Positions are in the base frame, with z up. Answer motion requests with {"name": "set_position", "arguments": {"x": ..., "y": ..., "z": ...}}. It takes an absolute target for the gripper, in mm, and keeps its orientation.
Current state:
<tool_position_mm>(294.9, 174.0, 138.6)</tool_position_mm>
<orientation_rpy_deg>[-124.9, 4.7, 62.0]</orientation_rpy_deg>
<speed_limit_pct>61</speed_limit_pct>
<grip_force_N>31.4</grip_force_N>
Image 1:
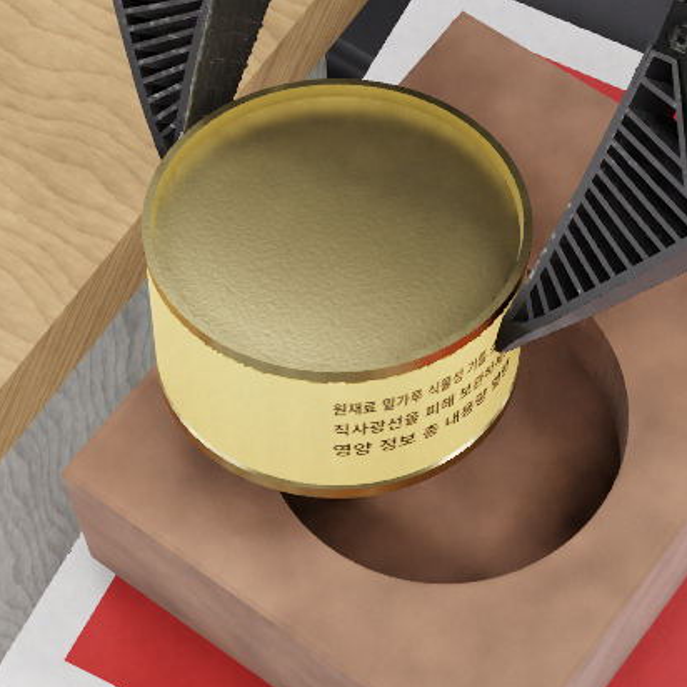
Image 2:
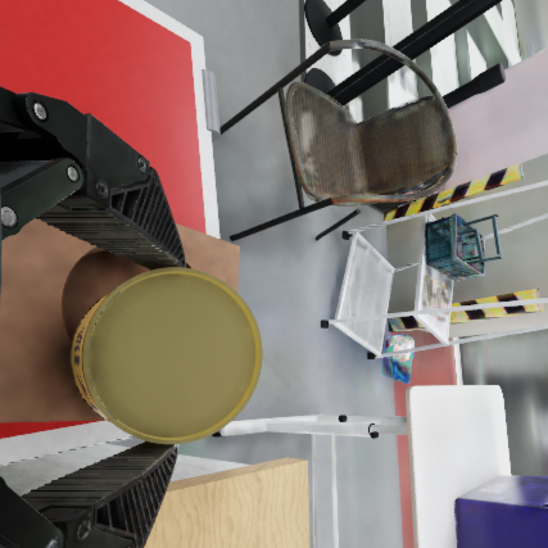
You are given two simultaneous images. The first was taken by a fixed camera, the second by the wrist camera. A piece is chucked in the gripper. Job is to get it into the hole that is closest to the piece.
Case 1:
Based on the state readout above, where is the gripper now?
(294.9, 174.0, 138.6)

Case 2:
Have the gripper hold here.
{"name": "set_position", "arguments": {"x": 294.9, "y": 174.0, "z": 138.6}}

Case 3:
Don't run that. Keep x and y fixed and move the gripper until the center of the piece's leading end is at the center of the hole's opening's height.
{"name": "set_position", "arguments": {"x": 294.9, "y": 174.0, "z": 130.4}}
